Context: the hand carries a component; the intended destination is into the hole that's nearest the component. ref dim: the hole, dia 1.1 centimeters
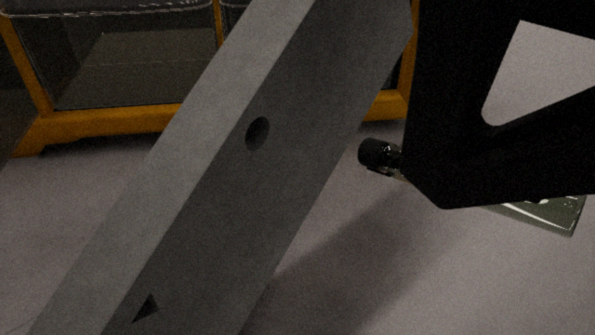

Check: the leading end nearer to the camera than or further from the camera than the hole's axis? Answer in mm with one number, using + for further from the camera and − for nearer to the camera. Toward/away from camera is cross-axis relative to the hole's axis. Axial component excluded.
4

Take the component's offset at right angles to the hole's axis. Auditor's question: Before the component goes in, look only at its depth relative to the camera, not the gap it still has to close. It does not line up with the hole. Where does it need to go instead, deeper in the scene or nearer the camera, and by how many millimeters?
Nearer the camera, 4 mm

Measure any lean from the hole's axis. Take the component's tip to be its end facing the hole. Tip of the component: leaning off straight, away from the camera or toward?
Away

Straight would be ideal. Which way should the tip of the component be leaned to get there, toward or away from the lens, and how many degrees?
Toward the lens, 8°

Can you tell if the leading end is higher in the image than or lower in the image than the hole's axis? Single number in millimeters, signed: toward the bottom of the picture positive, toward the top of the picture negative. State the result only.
-8

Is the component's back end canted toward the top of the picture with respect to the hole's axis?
Yes

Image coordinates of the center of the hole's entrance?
[257, 134]

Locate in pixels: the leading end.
[364, 150]

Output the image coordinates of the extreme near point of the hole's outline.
[247, 130]

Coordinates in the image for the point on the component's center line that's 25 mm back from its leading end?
[454, 178]

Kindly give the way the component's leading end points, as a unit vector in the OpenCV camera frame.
[-0.75, -0.29, 0.59]

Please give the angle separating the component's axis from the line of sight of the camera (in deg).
62

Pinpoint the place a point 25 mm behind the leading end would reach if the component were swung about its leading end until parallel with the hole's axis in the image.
[453, 188]

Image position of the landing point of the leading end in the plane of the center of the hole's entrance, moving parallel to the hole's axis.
[274, 112]
